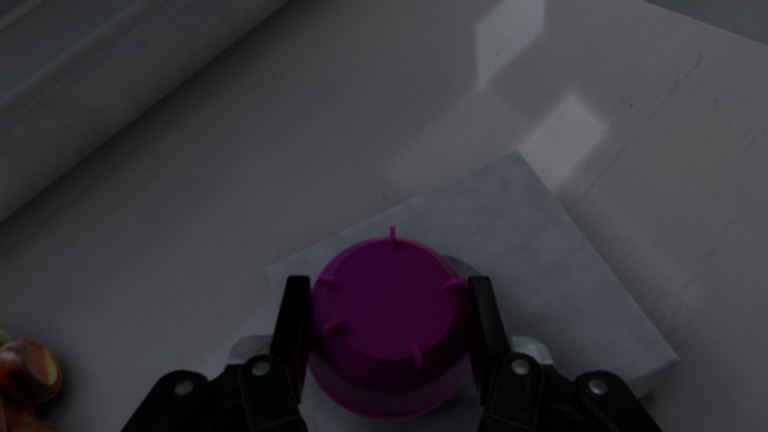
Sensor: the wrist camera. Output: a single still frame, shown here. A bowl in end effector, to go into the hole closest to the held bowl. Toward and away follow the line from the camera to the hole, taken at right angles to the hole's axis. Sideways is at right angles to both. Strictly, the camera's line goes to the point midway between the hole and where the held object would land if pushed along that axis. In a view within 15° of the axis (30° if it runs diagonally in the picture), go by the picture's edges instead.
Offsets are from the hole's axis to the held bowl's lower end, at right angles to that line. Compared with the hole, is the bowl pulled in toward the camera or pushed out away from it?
Pulled in
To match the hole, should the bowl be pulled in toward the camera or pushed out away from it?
Pushed out
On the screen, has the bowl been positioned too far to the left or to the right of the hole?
It has been positioned too far to the left.
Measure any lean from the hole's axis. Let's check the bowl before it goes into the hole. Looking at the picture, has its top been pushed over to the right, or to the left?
Right
